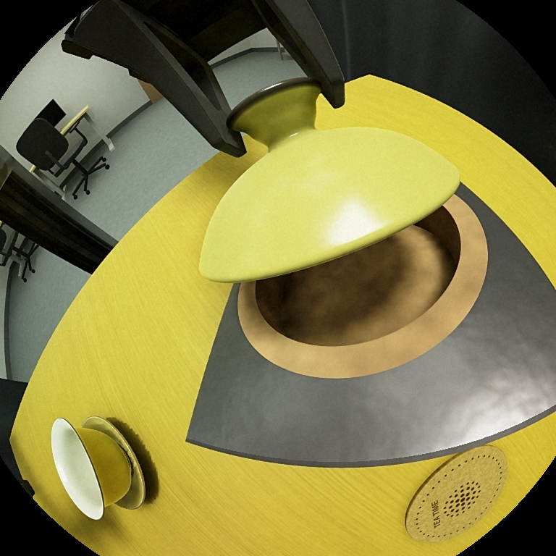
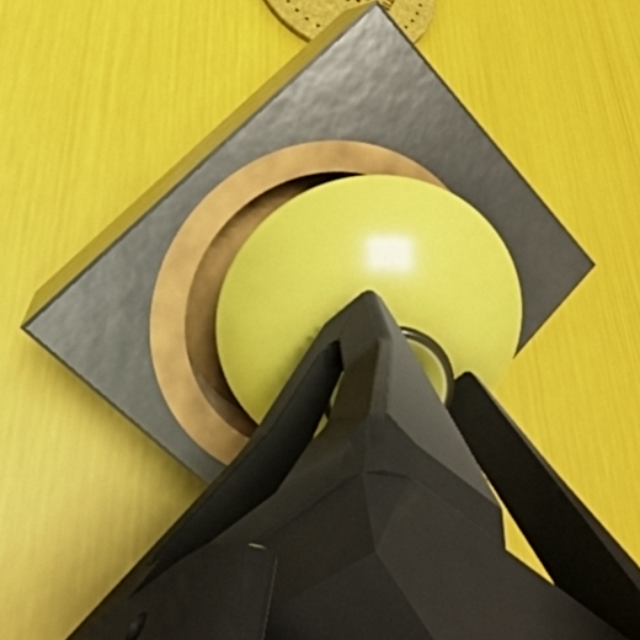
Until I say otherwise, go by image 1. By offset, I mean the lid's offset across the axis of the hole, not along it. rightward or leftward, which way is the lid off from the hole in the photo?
leftward

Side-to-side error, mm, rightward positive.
-2 mm

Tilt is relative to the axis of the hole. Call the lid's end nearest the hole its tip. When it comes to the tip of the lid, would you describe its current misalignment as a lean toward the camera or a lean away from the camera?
Toward

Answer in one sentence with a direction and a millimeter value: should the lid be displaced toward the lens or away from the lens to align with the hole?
It should be displaced 6 mm away from the lens.

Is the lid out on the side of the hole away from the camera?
No

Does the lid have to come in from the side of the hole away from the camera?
No

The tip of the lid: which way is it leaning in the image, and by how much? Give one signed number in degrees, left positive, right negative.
4°

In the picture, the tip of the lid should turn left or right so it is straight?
right
